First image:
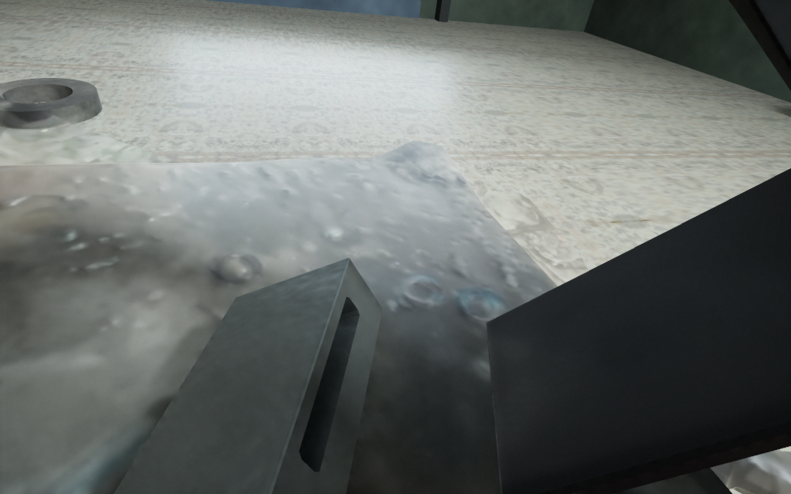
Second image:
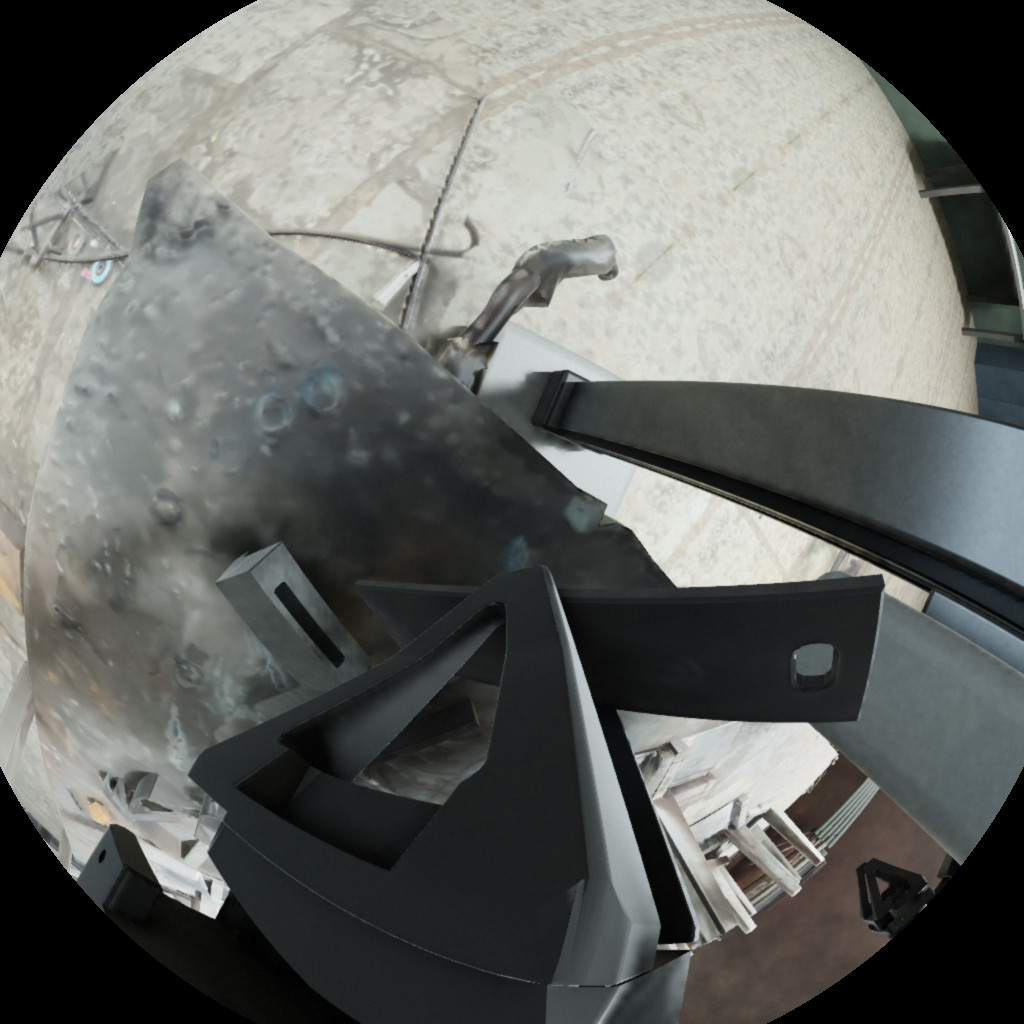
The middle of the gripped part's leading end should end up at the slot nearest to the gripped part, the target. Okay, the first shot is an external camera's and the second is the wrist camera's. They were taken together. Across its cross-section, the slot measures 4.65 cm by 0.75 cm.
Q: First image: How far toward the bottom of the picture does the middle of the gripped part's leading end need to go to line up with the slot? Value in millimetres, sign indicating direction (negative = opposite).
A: -13.9
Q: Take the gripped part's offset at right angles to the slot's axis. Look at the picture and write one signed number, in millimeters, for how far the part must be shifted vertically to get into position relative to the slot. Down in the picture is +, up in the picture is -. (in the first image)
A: -13.9 mm
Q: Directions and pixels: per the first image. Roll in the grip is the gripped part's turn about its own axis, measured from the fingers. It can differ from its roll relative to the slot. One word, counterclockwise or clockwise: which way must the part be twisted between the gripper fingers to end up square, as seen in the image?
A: counterclockwise
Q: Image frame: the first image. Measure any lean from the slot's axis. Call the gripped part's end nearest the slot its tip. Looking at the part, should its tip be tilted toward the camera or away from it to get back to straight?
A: toward
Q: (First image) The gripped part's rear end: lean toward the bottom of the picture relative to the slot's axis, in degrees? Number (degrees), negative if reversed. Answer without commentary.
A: -10
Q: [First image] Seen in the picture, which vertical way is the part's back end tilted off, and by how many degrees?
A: Up, 10°
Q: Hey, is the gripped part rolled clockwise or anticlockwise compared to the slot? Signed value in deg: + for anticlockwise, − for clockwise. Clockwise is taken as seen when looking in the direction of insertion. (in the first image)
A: -1
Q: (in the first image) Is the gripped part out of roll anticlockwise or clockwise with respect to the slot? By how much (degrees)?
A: 1° clockwise
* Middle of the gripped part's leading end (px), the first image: (495, 402)
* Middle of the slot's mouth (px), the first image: (335, 369)
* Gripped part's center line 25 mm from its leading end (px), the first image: (614, 354)
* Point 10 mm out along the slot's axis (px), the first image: (371, 360)
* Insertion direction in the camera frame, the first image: [-0.89, 0.31, 0.34]
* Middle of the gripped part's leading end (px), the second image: (386, 624)
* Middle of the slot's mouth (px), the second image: (310, 627)
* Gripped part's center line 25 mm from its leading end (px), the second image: (424, 631)
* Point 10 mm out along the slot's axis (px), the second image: (323, 626)
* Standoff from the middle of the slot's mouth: 35.3 mm
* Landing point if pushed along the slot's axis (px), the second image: (335, 628)
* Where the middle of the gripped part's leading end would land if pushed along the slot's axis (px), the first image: (347, 431)
